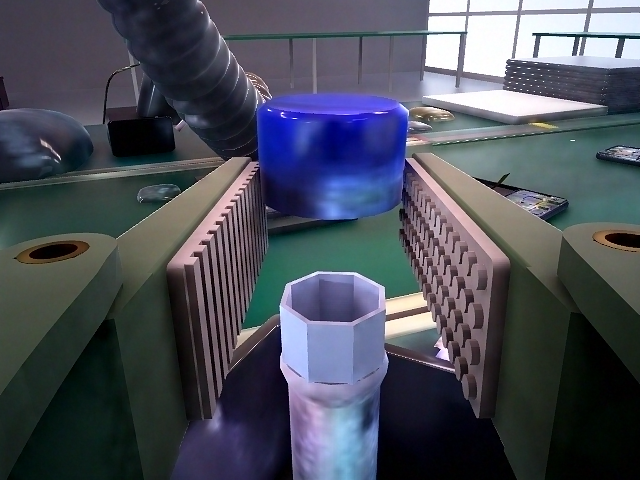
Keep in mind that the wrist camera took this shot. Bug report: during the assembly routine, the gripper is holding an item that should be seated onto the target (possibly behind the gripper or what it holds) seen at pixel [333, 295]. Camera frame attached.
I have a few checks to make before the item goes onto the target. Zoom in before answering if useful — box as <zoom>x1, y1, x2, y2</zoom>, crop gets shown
<zoom>200, 70, 530, 400</zoom>
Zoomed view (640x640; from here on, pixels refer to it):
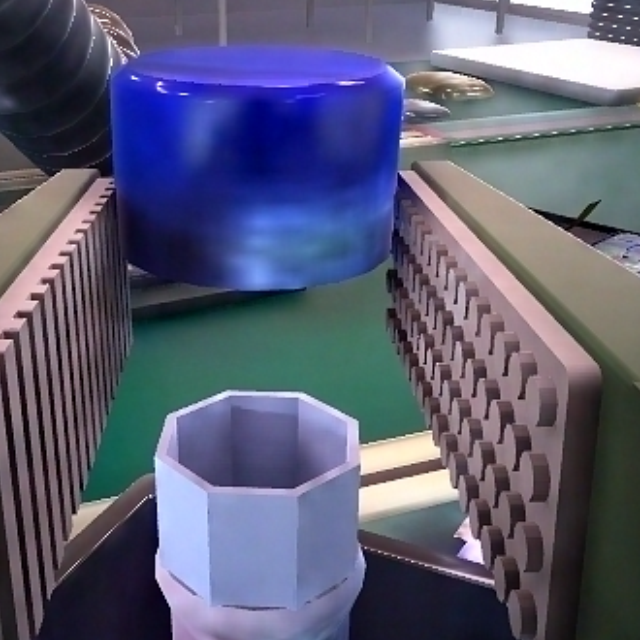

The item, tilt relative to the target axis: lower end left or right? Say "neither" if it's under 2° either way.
neither

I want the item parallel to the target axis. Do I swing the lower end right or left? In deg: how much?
right, 1°

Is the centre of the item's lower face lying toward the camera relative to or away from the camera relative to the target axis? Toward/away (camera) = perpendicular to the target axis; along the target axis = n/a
away

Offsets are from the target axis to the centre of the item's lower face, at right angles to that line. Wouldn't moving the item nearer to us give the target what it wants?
Yes

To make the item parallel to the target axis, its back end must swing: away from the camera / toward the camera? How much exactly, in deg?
0°
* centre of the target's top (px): [259, 438]
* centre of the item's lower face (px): [254, 240]
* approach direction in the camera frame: [0.01, 0.91, 0.41]
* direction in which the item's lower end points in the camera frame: [0.00, 0.91, 0.41]

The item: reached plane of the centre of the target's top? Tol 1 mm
no
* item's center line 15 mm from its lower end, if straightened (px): [253, 120]
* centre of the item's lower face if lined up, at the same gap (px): [258, 244]
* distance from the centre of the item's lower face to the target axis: 2 mm
